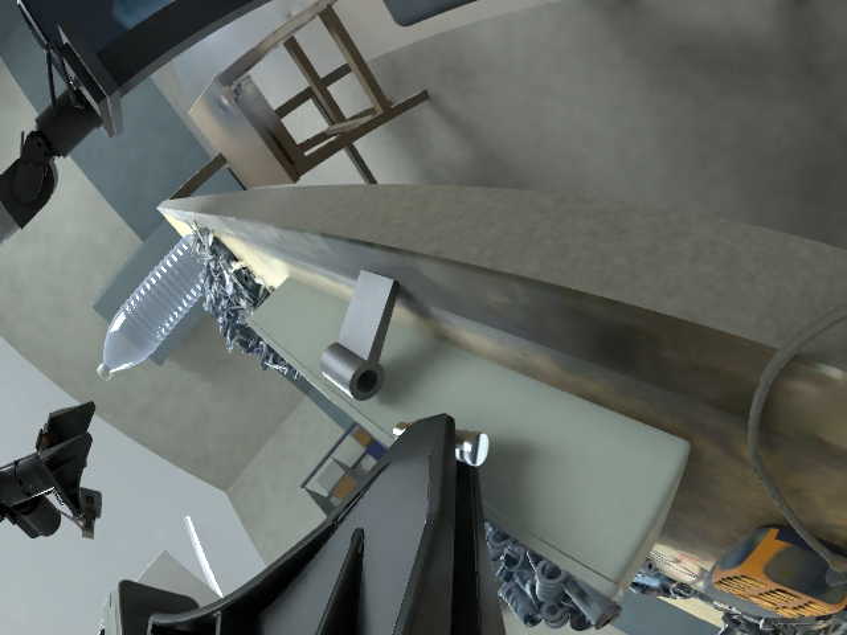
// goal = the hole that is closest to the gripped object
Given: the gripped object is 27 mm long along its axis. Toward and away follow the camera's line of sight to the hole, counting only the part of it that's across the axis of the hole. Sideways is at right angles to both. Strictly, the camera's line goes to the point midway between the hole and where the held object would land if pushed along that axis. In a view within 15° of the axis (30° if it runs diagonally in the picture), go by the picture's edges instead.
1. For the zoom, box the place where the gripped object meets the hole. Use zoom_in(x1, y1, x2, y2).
zoom_in(280, 250, 550, 520)
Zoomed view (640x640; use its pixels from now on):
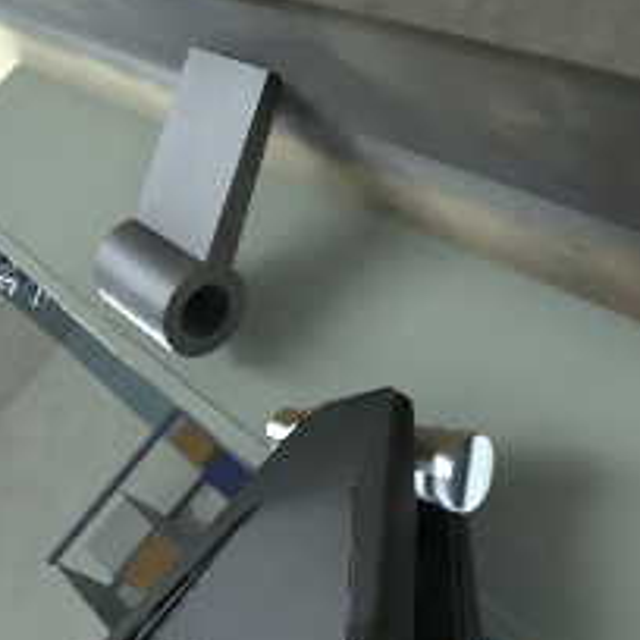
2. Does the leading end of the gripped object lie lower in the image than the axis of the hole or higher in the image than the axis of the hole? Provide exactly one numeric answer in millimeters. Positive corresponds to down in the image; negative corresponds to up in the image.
+7.2
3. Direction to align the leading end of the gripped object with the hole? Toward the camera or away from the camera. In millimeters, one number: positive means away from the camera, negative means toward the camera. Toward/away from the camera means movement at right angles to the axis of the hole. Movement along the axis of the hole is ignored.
+4.0
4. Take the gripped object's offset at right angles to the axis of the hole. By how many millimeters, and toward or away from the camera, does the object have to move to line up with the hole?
4.0 mm away from the camera.
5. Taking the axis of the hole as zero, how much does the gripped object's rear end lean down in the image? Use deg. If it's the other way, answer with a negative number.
-17.9
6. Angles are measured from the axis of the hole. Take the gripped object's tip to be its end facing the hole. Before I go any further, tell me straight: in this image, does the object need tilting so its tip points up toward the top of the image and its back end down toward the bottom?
Yes
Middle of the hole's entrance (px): (206, 311)
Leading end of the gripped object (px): (282, 432)
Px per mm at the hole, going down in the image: 6.9
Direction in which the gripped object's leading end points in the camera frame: [-0.78, 0.02, 0.63]
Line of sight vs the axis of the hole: 44.8°
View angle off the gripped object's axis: 49.4°
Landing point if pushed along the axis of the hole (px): (160, 340)
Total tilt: 18.7°
